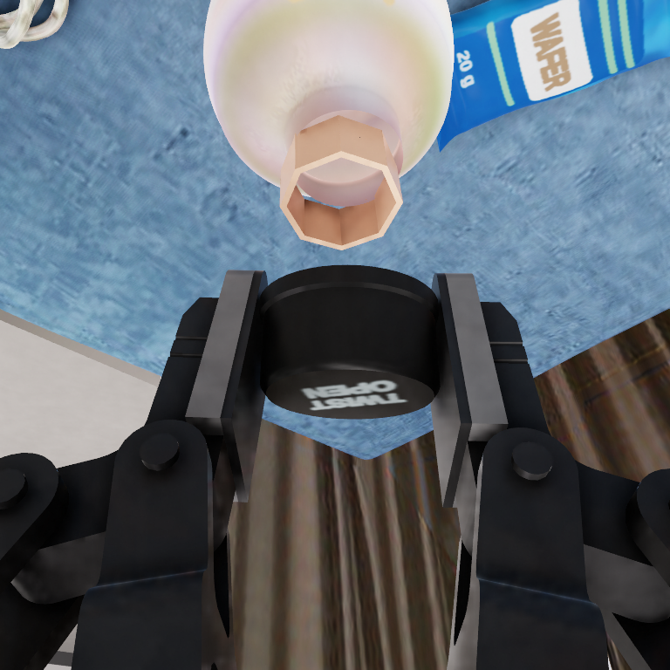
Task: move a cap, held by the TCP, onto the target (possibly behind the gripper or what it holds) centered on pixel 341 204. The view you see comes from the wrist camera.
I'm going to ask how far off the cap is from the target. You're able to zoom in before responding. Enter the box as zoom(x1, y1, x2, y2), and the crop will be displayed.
zoom(80, 40, 480, 440)
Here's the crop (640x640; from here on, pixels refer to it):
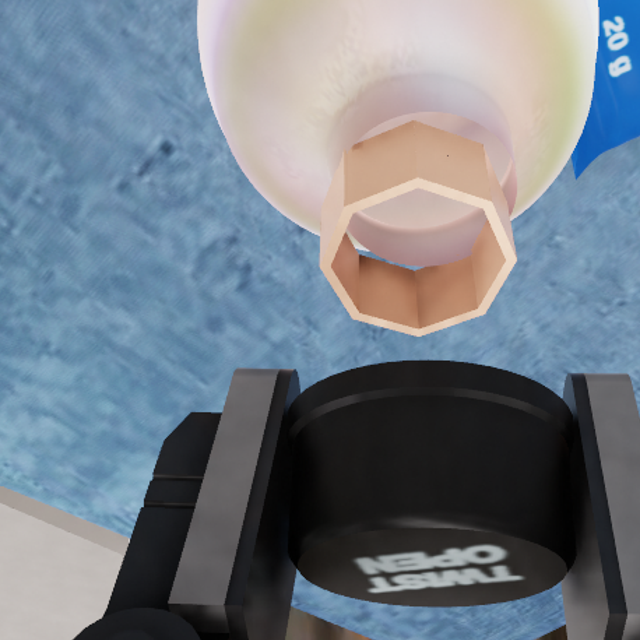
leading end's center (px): (429,430)
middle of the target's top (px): (418,264)
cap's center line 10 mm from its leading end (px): (428,511)
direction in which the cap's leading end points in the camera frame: [0.02, -0.92, 0.39]
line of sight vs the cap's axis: 65 degrees
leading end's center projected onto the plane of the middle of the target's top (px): (416,246)
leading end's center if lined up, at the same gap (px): (431,446)
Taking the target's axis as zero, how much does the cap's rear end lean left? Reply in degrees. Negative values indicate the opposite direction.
4
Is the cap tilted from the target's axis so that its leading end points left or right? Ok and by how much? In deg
4 degrees right
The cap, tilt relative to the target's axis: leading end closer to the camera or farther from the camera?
closer
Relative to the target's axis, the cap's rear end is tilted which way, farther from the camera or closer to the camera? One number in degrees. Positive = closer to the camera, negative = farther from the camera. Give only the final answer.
-16
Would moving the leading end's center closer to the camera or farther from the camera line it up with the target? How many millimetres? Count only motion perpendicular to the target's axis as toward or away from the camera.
2.9 mm farther
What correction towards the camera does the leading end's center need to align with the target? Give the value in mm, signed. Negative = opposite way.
-2.9
